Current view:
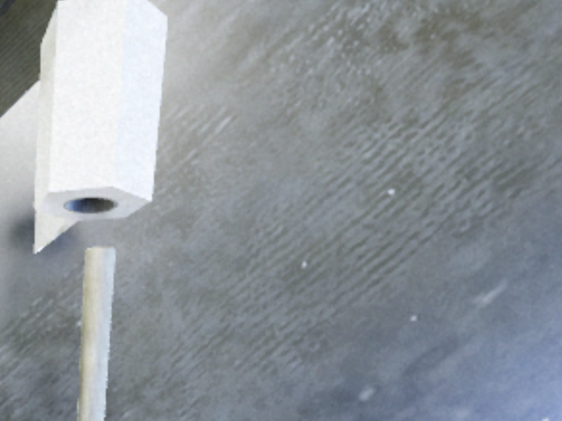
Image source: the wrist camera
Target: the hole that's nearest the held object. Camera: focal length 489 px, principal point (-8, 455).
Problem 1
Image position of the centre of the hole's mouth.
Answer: (90, 205)
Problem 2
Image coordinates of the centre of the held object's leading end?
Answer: (100, 247)
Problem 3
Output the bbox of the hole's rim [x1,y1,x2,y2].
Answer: [66, 198, 114, 212]
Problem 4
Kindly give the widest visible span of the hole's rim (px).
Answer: 48 px
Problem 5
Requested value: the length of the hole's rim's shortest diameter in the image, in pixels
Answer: 15 px
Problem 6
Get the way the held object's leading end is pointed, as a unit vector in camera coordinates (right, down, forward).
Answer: [-0.01, -0.94, -0.35]
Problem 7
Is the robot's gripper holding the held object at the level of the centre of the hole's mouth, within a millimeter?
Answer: No
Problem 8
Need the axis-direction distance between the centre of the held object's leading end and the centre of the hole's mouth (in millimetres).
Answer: 10.2 mm
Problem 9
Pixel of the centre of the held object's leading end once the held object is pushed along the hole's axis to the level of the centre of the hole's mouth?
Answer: (102, 210)
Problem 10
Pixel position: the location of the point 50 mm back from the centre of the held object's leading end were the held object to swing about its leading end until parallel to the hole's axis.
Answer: (88, 418)
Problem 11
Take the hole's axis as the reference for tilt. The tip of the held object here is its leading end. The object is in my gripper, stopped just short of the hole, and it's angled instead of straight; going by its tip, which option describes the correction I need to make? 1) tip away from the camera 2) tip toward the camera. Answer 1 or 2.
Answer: 1
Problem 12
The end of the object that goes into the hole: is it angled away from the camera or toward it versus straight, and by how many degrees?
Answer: Toward the camera, 9°
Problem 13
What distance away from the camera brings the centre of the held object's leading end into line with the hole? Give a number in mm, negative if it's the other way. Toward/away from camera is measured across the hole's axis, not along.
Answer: -4.6
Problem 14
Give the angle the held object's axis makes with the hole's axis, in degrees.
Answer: 10°
